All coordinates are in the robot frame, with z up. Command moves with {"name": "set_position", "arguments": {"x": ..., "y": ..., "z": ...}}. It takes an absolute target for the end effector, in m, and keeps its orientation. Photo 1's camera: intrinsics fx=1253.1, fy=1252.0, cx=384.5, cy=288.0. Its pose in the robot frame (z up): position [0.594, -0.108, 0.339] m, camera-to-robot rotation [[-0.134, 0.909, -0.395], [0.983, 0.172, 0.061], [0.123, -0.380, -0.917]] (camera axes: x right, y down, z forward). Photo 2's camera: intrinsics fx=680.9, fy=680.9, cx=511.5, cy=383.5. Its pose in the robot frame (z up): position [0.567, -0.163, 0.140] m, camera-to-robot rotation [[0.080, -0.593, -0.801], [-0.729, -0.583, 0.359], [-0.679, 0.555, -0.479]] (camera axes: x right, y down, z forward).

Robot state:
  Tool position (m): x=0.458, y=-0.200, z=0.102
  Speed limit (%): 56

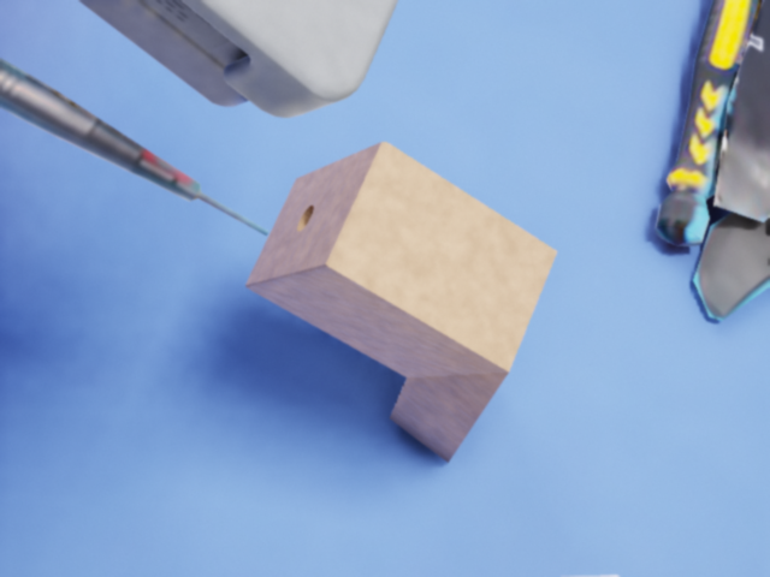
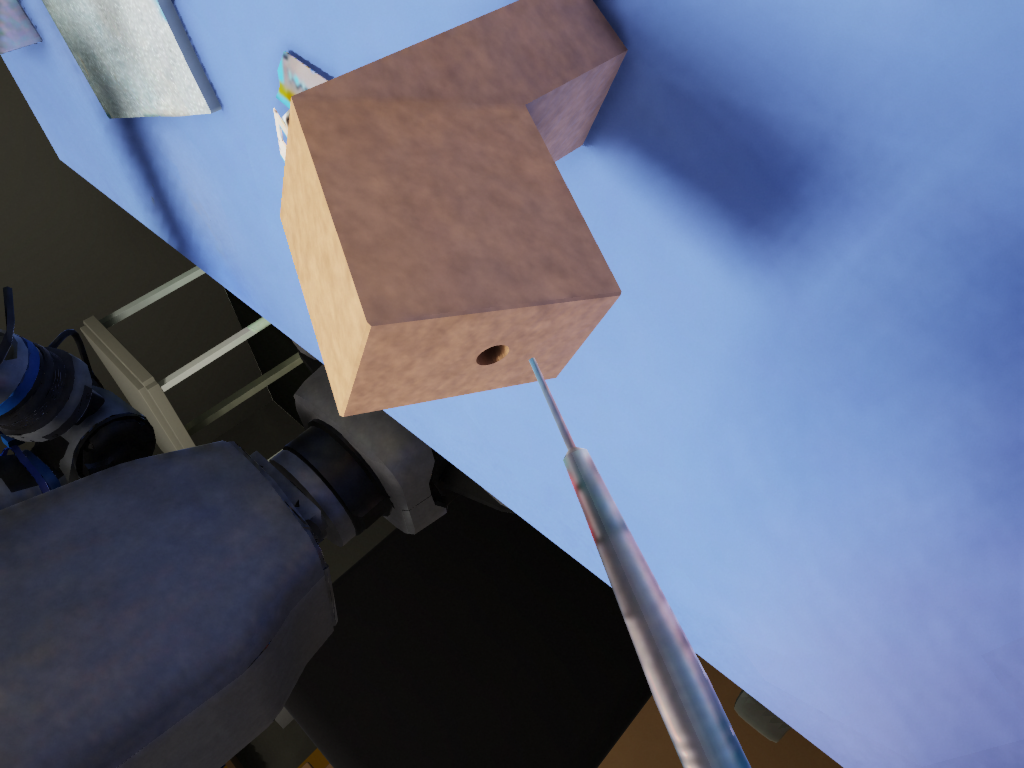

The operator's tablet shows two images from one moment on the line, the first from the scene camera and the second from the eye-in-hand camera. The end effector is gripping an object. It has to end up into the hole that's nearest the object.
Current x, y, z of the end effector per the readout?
x=0.458, y=-0.200, z=0.102

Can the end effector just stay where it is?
{"name": "set_position", "arguments": {"x": 0.458, "y": -0.200, "z": 0.102}}

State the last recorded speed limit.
56%
